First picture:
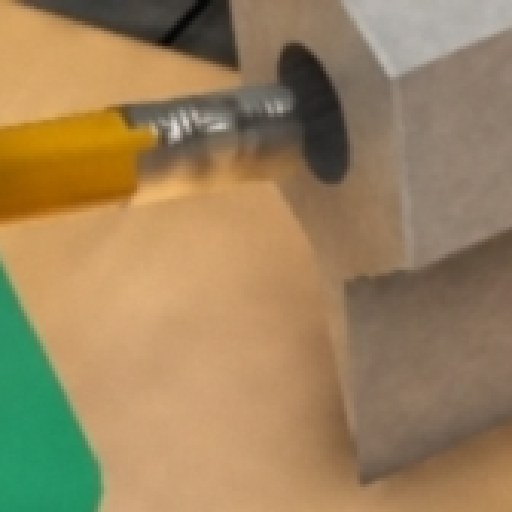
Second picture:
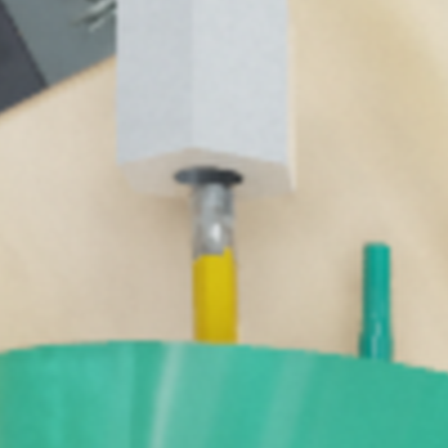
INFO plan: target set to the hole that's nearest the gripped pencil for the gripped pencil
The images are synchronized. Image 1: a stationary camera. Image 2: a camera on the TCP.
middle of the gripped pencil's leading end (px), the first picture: (277, 131)
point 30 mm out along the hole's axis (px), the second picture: (204, 336)
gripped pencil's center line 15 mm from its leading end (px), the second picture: (215, 265)
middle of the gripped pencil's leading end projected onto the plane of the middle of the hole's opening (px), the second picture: (212, 177)
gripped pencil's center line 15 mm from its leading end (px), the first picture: (117, 159)
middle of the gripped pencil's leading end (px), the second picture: (211, 195)
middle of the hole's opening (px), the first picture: (312, 114)

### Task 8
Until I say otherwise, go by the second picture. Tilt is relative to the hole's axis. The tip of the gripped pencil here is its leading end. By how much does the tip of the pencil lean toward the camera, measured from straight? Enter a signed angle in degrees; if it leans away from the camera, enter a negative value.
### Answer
-17°

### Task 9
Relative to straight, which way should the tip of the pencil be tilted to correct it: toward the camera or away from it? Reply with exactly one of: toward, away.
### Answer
toward
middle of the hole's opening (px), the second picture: (207, 177)

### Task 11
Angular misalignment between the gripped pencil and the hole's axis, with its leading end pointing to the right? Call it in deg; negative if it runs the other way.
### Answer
-3
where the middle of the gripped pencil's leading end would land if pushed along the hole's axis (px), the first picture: (316, 115)

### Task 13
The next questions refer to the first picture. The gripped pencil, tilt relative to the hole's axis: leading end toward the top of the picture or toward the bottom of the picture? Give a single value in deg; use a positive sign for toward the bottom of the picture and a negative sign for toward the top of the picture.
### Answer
11

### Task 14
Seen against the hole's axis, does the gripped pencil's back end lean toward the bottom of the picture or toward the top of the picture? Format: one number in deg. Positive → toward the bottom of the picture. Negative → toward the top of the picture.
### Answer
-11
